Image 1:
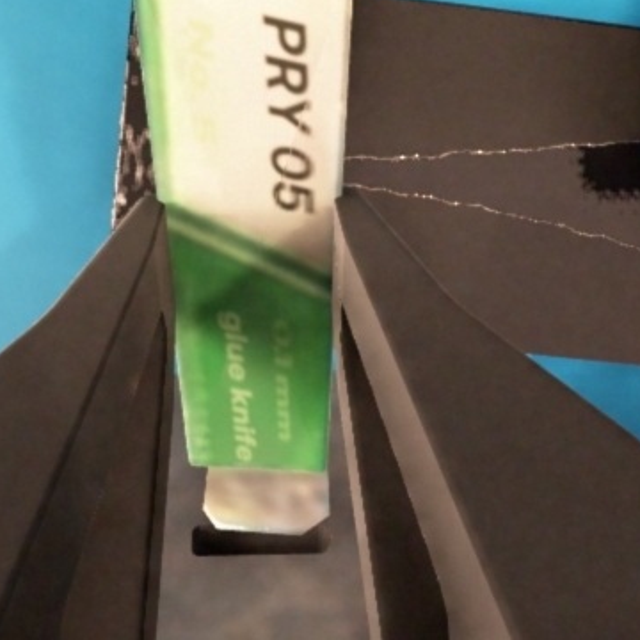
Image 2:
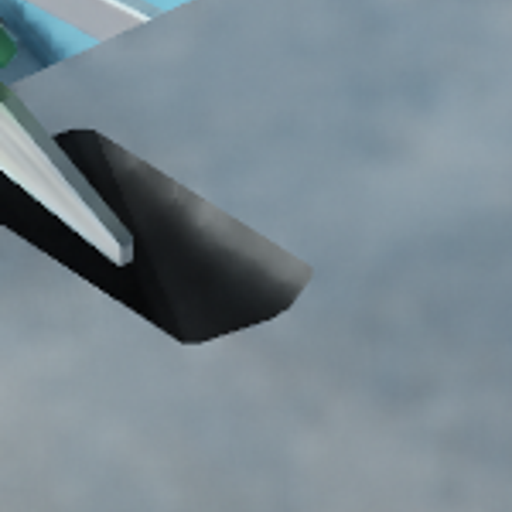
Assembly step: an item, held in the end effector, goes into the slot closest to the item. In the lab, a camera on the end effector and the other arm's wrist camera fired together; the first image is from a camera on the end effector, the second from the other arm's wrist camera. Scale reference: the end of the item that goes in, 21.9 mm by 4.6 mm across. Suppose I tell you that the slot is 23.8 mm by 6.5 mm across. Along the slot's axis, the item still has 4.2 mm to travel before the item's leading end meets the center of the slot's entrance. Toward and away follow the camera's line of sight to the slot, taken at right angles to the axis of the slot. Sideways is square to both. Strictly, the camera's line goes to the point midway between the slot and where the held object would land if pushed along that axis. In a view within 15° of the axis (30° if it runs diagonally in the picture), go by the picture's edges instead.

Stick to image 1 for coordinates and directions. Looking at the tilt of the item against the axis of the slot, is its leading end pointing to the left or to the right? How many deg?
0 deg
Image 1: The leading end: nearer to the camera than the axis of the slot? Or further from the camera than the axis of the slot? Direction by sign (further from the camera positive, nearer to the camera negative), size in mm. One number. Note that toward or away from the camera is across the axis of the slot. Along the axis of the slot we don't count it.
-2.6
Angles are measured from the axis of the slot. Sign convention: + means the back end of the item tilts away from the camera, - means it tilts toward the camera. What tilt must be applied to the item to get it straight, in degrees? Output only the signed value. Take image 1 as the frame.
+9
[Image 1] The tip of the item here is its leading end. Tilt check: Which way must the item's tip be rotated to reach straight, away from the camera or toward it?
The tip must be rotated 9° toward the camera.
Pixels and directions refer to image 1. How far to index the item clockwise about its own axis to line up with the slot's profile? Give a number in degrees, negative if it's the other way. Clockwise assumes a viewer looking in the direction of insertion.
-3
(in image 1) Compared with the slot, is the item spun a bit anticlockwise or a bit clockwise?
clockwise
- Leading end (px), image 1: [262, 533]
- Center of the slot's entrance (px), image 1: [261, 539]
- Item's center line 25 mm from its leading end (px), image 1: [261, 433]
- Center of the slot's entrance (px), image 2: [140, 234]
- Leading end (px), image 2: [64, 214]
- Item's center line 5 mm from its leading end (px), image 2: [18, 162]
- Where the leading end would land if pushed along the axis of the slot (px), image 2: [87, 264]
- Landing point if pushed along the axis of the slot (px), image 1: [262, 551]
